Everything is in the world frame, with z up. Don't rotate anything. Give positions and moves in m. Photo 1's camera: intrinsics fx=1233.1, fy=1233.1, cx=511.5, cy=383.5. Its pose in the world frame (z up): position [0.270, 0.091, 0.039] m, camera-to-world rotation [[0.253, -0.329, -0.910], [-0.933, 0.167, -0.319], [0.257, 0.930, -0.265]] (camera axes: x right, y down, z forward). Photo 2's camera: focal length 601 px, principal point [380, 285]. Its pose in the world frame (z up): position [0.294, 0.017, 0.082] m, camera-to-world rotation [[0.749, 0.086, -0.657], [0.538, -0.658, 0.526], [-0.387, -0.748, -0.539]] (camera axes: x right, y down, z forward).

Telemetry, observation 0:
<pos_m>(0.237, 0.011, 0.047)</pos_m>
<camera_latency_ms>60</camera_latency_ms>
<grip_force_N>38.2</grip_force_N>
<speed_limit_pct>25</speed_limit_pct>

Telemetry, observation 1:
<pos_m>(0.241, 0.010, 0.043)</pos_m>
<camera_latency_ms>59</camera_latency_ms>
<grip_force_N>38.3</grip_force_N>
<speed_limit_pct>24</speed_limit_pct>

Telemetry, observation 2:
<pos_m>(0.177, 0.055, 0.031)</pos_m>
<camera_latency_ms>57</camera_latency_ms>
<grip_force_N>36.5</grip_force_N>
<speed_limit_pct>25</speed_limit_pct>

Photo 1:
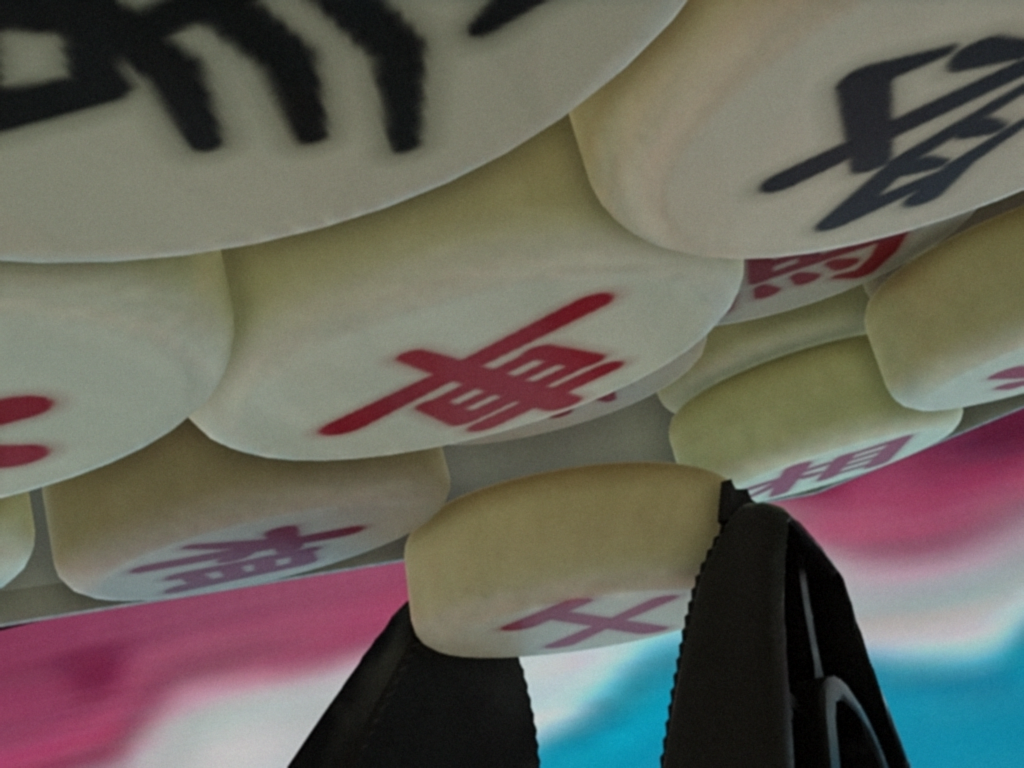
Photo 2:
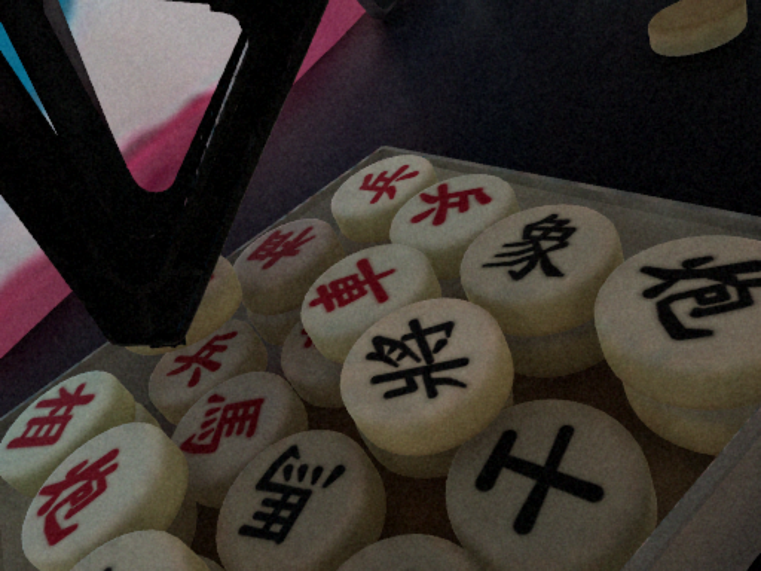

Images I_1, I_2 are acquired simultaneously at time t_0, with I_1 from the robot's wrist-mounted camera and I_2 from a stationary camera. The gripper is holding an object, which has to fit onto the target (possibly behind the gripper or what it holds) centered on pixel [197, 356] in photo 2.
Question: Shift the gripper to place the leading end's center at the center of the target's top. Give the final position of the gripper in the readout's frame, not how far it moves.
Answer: (0.175, 0.052, 0.021)
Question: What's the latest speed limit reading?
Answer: 25%
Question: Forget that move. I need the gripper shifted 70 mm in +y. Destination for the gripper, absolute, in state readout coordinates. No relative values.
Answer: (0.177, 0.125, 0.031)
